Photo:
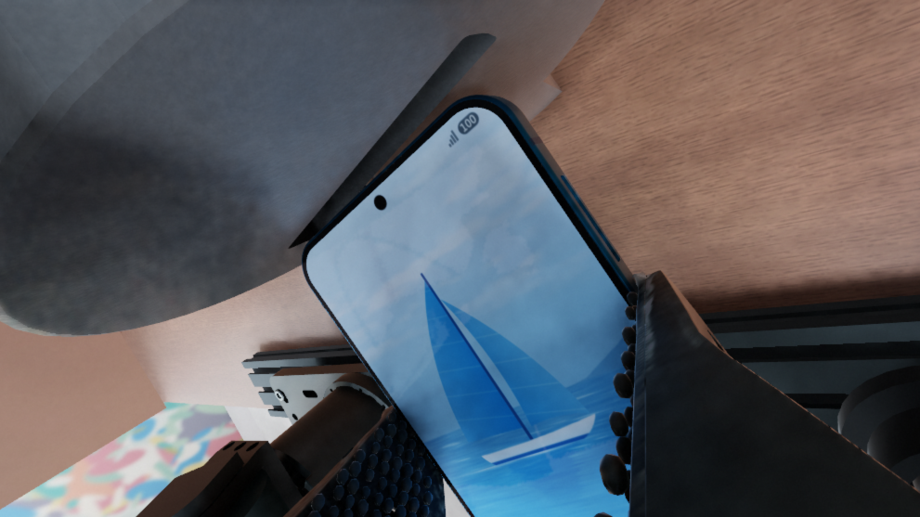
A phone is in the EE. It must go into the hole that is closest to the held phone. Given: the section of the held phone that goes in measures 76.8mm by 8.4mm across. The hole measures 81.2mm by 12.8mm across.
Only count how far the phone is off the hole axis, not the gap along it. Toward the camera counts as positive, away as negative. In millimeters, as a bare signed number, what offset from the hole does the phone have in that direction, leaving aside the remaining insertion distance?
-2
